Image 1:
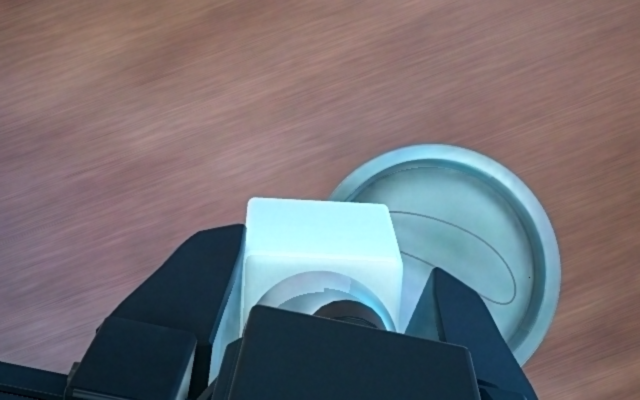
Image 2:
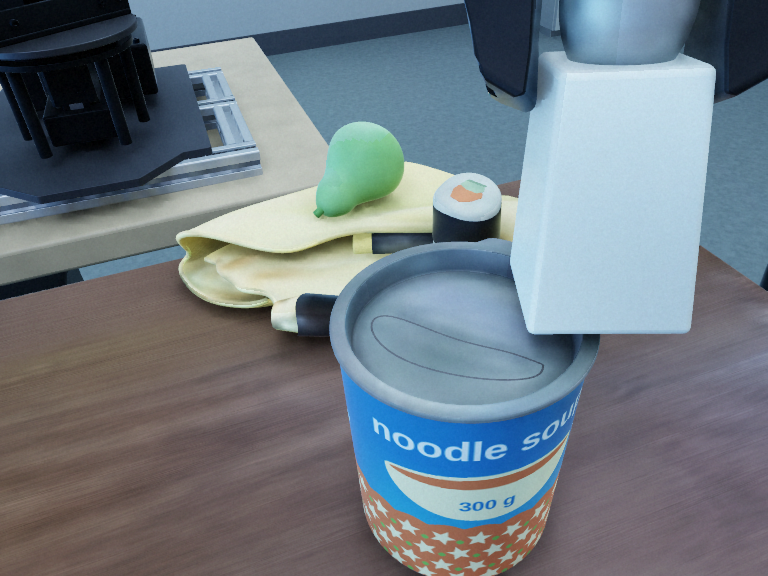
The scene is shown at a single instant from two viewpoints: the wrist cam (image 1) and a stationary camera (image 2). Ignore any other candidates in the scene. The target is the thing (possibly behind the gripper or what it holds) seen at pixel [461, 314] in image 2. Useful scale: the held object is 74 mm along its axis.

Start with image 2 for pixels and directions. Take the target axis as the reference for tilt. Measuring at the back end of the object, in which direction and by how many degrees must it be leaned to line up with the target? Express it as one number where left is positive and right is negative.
-2°

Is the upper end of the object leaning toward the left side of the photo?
Yes

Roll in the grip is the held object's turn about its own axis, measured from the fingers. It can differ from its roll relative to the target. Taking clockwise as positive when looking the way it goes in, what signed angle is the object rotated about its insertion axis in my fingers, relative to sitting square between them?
-9°

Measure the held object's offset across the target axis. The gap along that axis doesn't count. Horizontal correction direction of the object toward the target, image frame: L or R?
L

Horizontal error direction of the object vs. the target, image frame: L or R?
R

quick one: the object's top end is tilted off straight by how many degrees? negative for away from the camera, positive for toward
-10°

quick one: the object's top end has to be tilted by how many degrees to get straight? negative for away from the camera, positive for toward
+10°

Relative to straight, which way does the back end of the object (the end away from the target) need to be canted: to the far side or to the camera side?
Camera side
